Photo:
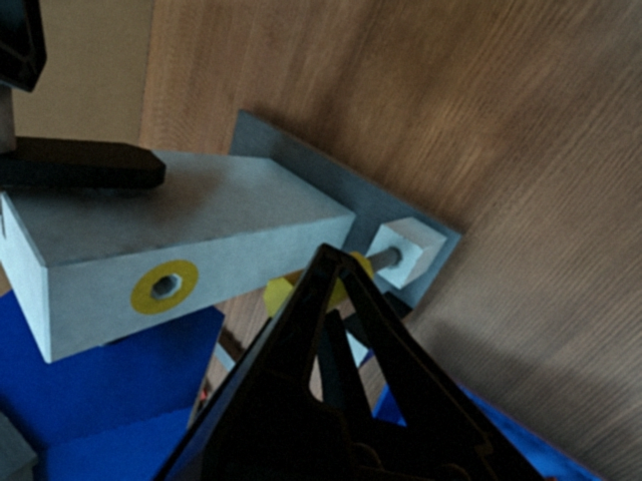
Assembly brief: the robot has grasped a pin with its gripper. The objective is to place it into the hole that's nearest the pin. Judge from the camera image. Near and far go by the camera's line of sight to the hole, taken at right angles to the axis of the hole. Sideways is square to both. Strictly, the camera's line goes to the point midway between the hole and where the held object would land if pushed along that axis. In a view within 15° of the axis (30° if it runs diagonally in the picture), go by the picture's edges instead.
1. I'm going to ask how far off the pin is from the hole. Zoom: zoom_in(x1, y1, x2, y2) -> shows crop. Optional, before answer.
zoom_in(330, 200, 440, 310)
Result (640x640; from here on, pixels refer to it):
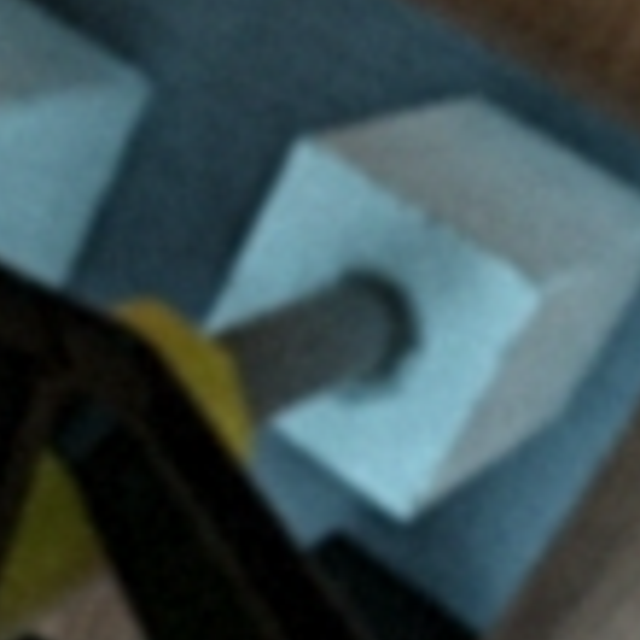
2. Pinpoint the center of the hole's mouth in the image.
[352, 329]
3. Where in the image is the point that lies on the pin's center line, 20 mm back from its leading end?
[256, 369]
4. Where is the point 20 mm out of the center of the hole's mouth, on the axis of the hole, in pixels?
[242, 379]
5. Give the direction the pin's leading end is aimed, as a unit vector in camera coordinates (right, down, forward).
[0.61, -0.15, 0.78]
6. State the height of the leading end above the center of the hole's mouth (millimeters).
0.2
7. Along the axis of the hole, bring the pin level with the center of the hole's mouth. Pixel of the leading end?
[367, 319]
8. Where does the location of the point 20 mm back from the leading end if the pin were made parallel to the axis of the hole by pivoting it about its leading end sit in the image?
[257, 369]
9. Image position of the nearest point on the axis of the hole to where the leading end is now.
[351, 329]
